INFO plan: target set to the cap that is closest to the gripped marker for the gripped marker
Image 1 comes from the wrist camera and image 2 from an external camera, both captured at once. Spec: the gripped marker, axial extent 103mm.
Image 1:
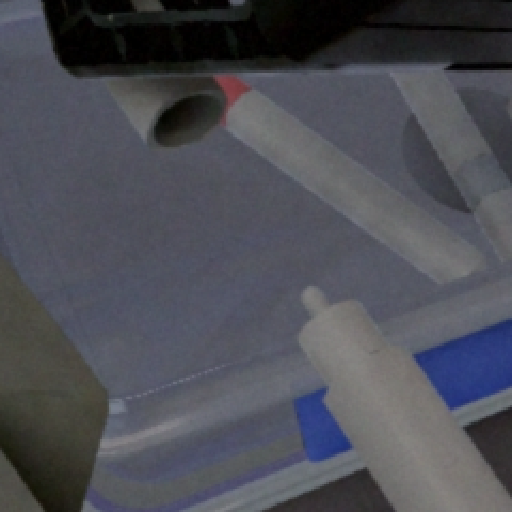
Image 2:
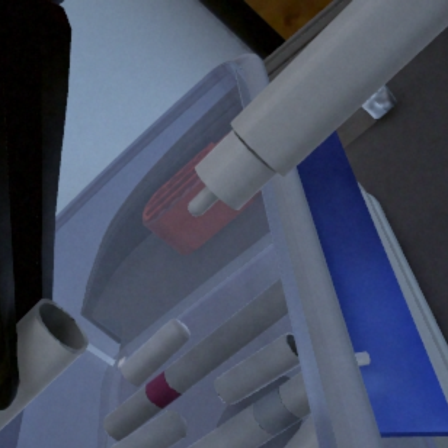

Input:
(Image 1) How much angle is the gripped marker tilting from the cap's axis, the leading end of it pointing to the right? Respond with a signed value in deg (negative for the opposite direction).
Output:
+1
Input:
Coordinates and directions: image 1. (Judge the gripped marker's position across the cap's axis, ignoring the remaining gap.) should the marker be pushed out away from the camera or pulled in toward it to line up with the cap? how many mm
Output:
pulled in toward the camera, 2 mm
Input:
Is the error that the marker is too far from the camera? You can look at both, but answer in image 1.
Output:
Yes
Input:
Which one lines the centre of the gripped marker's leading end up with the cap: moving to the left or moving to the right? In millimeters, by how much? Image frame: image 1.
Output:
0 mm
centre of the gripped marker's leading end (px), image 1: (306, 289)
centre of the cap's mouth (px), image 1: (187, 120)
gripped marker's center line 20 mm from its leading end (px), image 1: (381, 398)
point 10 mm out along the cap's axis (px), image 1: (222, 170)
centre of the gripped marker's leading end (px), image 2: (190, 213)
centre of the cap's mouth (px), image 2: (61, 326)
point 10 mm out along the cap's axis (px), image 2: (97, 291)
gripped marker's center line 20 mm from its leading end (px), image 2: (277, 129)
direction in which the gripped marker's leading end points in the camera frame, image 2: [-0.64, 0.66, 0.39]
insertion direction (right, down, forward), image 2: [-0.65, 0.67, 0.37]
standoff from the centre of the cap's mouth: 32 mm
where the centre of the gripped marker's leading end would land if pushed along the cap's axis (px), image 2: (70, 329)
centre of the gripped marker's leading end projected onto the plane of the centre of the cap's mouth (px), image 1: (192, 127)
